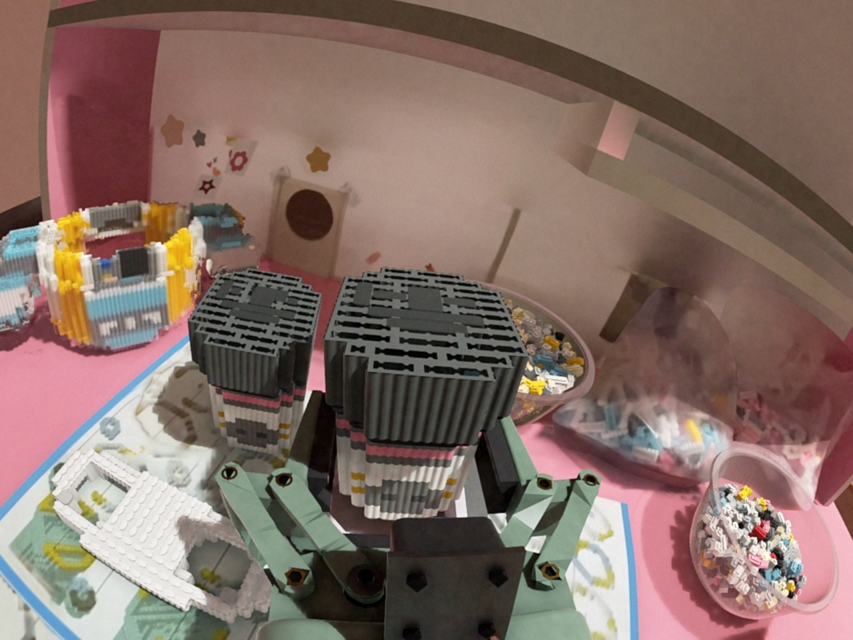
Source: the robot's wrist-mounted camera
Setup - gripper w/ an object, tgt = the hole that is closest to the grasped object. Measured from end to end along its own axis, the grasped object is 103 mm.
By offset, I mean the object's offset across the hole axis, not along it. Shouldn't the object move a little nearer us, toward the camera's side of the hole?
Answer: Yes
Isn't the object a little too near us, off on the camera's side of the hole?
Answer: No
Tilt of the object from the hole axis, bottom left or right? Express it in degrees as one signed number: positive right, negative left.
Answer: 9
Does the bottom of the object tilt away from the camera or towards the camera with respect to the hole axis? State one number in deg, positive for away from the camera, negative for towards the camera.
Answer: -1
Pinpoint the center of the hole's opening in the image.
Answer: (395, 500)
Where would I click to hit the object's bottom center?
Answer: (399, 480)
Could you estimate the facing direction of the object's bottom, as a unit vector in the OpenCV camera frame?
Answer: [-0.13, 0.88, 0.47]
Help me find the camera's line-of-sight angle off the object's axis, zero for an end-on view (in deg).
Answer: 39°
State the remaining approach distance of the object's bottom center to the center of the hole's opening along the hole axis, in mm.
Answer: 7 mm
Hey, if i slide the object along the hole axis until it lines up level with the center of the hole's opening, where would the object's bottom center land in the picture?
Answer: (397, 487)
